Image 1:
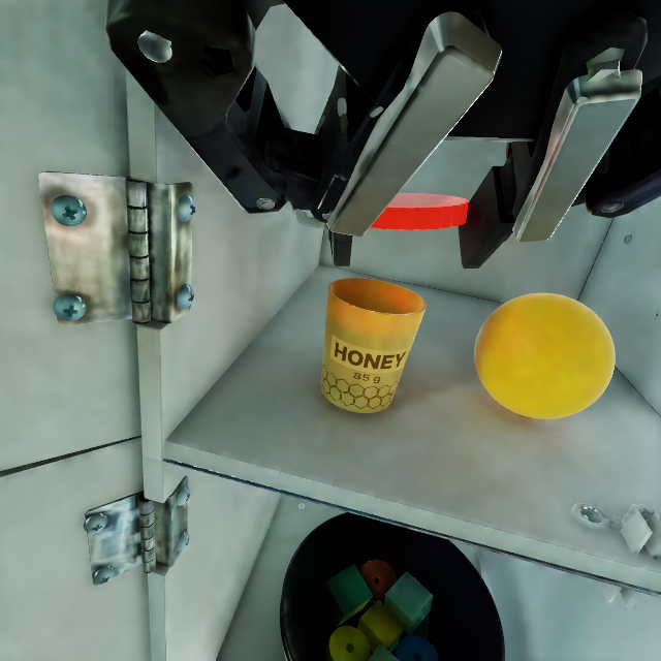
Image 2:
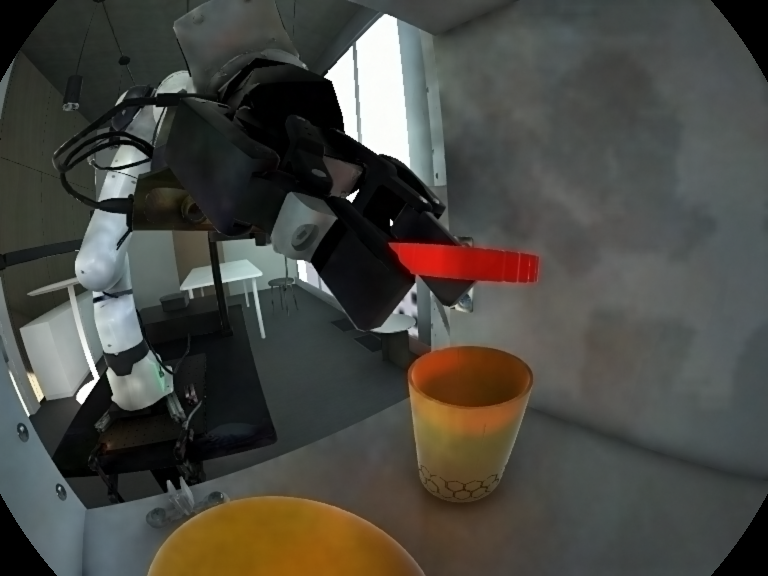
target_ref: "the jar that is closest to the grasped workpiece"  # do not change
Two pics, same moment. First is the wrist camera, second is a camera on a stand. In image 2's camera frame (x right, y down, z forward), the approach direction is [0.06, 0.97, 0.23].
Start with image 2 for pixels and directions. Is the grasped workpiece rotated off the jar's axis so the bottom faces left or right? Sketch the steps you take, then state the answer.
Bottom at [457, 273]
10 mm back along its center line: [460, 241]
If it were straight, that would be at [457, 241]
The difference has a component of 2.8 px right
At about 3.18 px/mm, that's 2.8 / 3.18 = 0.9 mm
Its top leans asin(0.9 / 10) = 5° that way, so its bottom points left
So: left

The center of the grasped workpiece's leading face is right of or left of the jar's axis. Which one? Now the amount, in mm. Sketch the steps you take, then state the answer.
Bottom at [457, 273], jar at [471, 371]
Gap along the axis ≈ 35.3 mm
Pushed straight on, it lands at [456, 372]
Its miss has a component of 14.9 px left
Scale that way ≈ 2.81 px/mm
Offset = 14.9 / 2.81 = 5.3 mm
So: left, 5.3 mm

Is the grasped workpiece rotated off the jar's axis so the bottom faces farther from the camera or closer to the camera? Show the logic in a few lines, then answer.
If it were straight, the grasped workpiece would be seen about 79° from end-on
It's seen about 87° from end-on
Its top leans 87 - 79 = 8° farther from the camera, so its bottom points closer to the camera
So: closer
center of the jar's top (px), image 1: [377, 294]
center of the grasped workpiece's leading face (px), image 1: [403, 219]
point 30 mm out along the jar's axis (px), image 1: [391, 228]
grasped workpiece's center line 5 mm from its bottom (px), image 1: [404, 206]
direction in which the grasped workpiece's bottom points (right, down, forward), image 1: [0.01, 0.91, 0.41]
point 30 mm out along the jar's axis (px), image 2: [474, 289]
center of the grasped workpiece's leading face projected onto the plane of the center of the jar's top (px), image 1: [385, 299]
